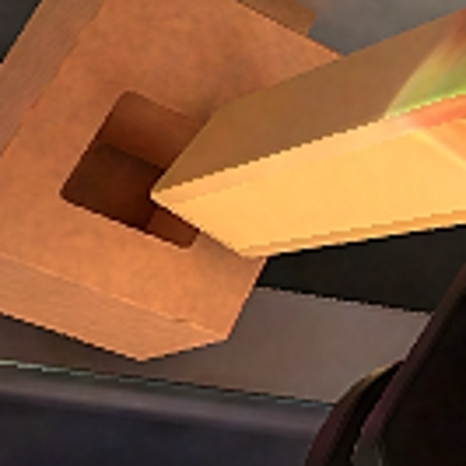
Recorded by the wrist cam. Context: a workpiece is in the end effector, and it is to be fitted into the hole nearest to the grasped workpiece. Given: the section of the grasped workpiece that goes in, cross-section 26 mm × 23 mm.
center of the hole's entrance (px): [157, 169]
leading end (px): [234, 181]
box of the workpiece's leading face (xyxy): [144, 103, 315, 260]
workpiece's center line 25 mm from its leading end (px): [284, 167]
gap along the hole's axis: 3.7 mm
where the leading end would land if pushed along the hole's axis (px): [226, 184]
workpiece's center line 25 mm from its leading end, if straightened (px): [290, 160]
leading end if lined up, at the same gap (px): [164, 166]

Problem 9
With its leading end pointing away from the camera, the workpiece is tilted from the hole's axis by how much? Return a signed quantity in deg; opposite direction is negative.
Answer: +3.8

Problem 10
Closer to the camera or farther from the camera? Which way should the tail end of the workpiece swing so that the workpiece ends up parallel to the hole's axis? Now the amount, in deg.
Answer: 3.8 degrees farther

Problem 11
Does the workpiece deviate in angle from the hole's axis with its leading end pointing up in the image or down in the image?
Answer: up

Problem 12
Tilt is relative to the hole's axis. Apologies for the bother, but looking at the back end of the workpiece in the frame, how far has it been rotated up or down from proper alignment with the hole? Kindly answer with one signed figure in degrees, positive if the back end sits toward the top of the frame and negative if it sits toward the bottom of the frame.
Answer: -2.2°

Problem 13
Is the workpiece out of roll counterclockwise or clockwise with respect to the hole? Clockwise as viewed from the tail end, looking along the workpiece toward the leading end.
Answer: clockwise

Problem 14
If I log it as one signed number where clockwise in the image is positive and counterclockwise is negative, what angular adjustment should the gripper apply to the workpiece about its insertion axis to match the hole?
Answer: -8.9°

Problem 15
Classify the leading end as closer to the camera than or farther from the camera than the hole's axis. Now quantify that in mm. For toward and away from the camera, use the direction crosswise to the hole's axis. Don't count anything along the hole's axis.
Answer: 11.1 mm farther

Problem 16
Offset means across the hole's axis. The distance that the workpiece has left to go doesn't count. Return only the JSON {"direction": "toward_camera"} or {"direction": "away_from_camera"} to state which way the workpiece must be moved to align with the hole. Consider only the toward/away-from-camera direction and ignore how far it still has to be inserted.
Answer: {"direction": "toward_camera"}

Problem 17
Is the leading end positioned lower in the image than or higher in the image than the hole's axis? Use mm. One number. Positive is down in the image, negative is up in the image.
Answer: +8.5

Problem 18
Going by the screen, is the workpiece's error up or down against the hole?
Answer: The error is down on the screen.
